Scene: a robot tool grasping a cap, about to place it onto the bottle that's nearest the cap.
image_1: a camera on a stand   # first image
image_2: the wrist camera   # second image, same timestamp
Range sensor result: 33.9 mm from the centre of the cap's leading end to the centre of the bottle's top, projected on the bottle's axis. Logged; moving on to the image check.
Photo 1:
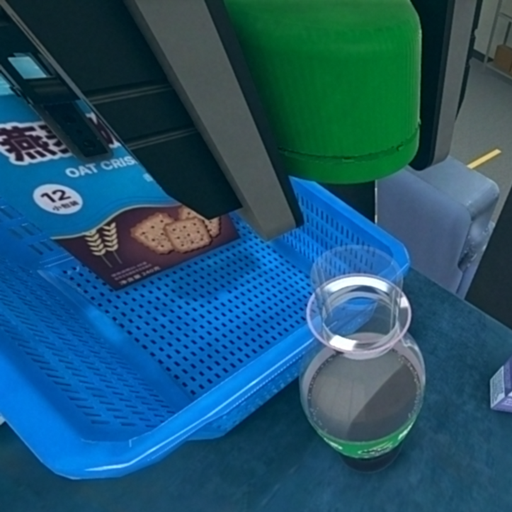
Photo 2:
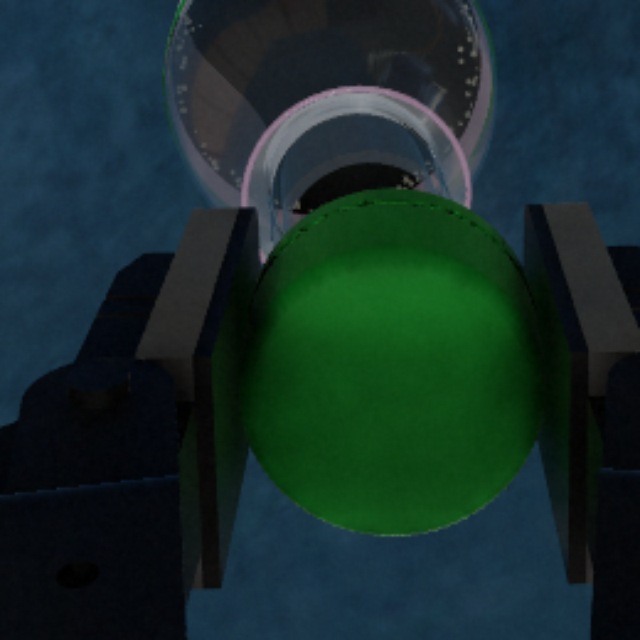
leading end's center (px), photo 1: (334, 131)
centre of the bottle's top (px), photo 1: (358, 275)
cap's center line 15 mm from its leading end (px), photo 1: (310, 6)
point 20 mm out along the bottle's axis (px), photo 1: (354, 211)
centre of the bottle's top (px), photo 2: (366, 242)
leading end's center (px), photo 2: (392, 324)
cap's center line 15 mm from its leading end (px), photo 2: (392, 392)
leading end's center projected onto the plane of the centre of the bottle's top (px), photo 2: (366, 212)
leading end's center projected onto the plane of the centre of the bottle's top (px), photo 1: (349, 266)
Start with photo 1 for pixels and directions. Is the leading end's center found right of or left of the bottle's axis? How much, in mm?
left, 2.2 mm
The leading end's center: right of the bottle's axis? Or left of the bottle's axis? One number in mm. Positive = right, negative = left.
-2.2
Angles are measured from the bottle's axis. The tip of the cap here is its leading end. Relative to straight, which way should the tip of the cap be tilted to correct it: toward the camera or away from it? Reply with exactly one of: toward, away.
toward
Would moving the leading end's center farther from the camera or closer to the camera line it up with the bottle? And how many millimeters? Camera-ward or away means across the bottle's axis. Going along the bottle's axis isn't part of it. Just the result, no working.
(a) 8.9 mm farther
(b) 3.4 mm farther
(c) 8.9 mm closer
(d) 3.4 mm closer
d
